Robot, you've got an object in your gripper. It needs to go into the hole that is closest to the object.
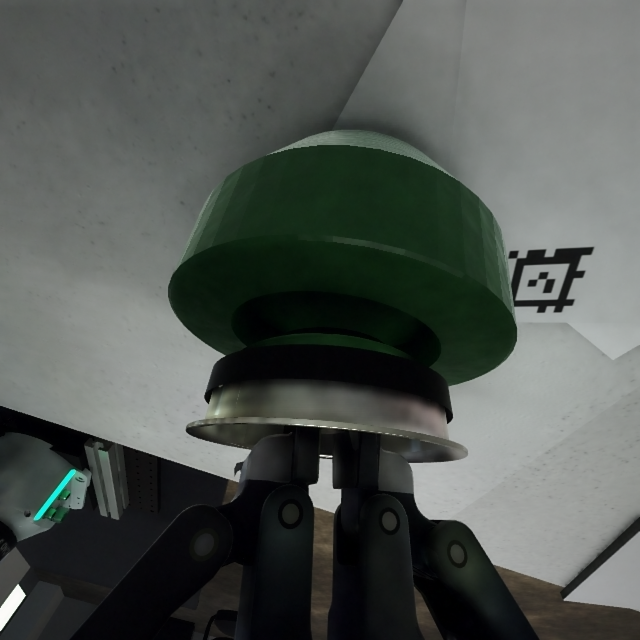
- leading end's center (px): [330, 353]
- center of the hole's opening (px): [332, 347]
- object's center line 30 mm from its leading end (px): [324, 443]
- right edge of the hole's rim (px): [434, 362]
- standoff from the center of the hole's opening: 5.0 mm
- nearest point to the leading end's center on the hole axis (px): [330, 359]
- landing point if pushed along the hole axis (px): [332, 340]
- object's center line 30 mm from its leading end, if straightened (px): [316, 442]
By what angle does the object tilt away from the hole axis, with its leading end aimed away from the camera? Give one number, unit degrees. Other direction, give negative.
1
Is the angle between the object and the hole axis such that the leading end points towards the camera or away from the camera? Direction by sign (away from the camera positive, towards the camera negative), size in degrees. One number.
1
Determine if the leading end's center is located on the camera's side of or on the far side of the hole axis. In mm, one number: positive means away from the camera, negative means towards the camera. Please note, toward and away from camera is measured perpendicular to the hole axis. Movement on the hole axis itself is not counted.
-5.7
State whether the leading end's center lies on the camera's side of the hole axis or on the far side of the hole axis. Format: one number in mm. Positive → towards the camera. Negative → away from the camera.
5.7
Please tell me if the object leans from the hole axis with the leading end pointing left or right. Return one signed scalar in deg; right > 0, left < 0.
-4
